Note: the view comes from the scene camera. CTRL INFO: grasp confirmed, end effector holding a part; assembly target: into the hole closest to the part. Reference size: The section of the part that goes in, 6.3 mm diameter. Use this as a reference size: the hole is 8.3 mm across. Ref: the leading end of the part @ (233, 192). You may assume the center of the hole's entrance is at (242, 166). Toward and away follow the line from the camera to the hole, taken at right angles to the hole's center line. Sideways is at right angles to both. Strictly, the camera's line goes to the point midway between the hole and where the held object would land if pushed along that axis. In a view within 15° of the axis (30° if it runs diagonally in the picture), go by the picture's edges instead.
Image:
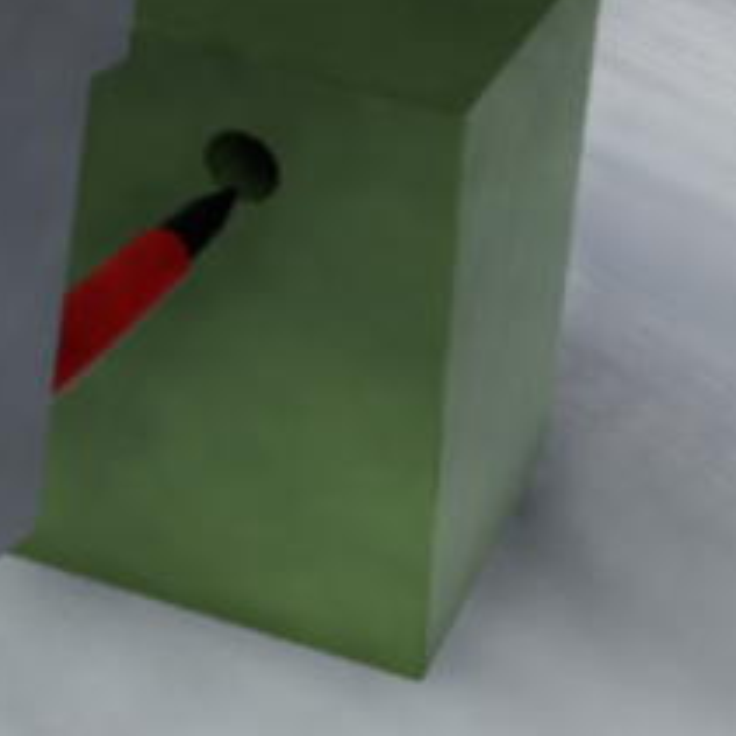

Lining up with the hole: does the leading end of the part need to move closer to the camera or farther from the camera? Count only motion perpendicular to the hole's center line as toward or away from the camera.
Closer
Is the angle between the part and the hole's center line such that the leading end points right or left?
Right
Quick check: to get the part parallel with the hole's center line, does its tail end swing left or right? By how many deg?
Right, 3°
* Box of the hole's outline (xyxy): [205, 130, 279, 201]
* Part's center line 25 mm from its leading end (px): (85, 322)
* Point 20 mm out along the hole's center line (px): (142, 269)
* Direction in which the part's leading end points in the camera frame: [0.34, -0.50, 0.80]
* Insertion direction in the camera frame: [0.27, -0.52, 0.81]
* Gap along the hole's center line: 2 mm
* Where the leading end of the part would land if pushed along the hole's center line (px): (240, 184)
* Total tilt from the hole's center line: 4°
